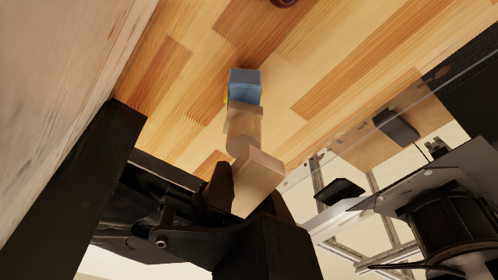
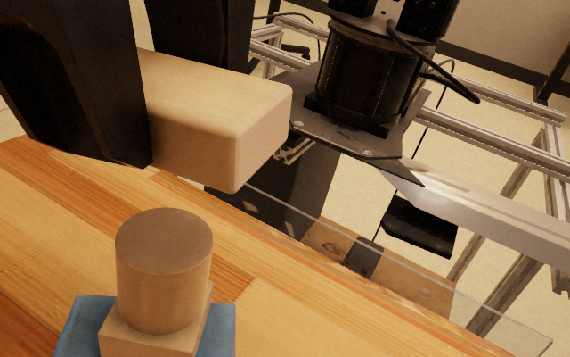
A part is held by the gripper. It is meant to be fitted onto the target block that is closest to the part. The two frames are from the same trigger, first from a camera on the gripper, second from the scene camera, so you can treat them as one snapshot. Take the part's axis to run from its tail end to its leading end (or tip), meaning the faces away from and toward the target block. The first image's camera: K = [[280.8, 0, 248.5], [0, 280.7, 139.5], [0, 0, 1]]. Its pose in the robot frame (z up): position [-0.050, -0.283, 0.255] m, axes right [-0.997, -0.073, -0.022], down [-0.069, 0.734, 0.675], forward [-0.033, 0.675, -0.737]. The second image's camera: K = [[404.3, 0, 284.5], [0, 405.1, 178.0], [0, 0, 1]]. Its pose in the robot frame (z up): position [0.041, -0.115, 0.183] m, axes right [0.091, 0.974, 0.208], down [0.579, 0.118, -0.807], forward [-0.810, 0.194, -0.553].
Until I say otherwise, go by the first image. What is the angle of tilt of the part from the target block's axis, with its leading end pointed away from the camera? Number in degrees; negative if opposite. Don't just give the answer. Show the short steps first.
Leading end at [241, 180]
10 mm back along its center line: [241, 191]
If it were straight, that would be at [241, 192]
The difference has a component of 1.1 px nearer to the camera
At about 0.9 px/mm, that's 1.1 / 0.9 = 1.2 mm
Its tail end leans asin(1.2 / 10) = 7° that way, so its leading end points further from the camera
=> 7
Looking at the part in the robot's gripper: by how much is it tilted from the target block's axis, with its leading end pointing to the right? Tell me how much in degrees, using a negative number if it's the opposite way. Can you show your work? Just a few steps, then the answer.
Leading end at [241, 180]
10 mm back along its center line: [241, 191]
If it were straight, that would be at [241, 192]
The difference has a component of 0.2 px to the right
At about 1.48 px/mm, that's 0.2 / 1.48 = 0.1 mm
Its tail end leans asin(0.1 / 10) = 1° that way, so its leading end points to the left
=> -1
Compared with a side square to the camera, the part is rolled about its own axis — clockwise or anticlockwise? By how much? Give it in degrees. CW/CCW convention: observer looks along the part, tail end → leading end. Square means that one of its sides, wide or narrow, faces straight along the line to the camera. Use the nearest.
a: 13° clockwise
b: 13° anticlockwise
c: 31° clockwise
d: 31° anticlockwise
c
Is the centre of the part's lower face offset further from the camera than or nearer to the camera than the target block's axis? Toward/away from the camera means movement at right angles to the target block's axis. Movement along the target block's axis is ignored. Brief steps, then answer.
The first image: leading end at [241, 180], target block at [243, 148]
The second image: leading end at [157, 132], target block at [166, 237]
Let g be the gap along the axis, d the offset away from the first image's camera, and s the offset to the right in the first image
s ≈ 0.0 mm
In the first image it looks 22.8 mm out along the axis: 0.7 g + 0.72 d = 22.8
In the second image it looks -3.8 mm across the axis (right is positive): 1.0 d + 0.08 s = -3.8
Solving: g = 36.5 mm, d = -3.8 mm
=> nearer
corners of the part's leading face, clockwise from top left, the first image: [248, 142], [284, 161], [236, 212], [203, 198]
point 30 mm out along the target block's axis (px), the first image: [241, 177]
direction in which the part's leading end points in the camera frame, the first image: [0.00, -0.58, 0.81]
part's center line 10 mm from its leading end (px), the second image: [153, 95]
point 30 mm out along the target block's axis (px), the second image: [171, 155]
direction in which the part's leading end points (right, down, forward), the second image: [-0.09, 0.82, 0.56]
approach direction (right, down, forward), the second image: [-0.21, 0.81, 0.55]
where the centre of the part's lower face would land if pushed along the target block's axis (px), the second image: [153, 236]
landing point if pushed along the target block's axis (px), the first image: [243, 145]
